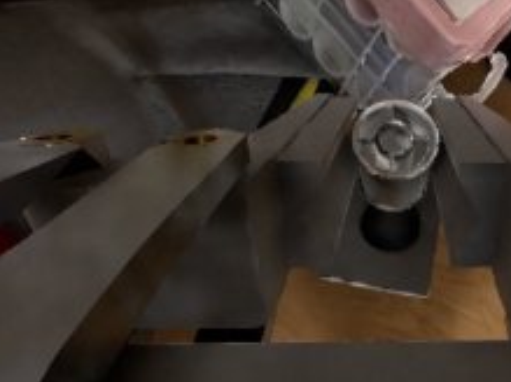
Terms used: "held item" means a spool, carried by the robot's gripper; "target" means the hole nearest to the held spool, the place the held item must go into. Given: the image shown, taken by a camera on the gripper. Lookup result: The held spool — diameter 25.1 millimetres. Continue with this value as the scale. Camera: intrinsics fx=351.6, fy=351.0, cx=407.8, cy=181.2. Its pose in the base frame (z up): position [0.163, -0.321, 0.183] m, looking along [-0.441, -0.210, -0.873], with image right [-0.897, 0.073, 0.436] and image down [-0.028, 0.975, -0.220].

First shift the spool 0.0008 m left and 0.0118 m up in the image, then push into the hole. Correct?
Not yet. That move goes the wrong way. Move the spool 0.0008 m left and 0.0118 m down in the image. Then guide it straight in.
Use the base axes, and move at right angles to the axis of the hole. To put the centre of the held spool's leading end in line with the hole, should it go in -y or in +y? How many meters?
+y, 0.0117 m
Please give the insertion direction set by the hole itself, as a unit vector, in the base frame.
[-0.39, 0.11, -0.92]
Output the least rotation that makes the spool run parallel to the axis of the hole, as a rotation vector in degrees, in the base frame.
[0, 0, 0]
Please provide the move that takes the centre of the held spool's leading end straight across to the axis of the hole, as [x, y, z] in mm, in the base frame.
[2.1, 11.7, 0.5]
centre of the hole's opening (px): (390, 218)
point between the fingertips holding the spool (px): (394, 132)
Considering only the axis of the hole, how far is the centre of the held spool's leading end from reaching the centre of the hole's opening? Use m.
Unclear from nearly end-on: probably 0.0080 to 0.0230 m. A side view would help.
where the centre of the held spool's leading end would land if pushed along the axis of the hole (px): (393, 190)
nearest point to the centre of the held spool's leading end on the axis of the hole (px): (390, 209)
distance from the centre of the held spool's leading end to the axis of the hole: 0.0119 m
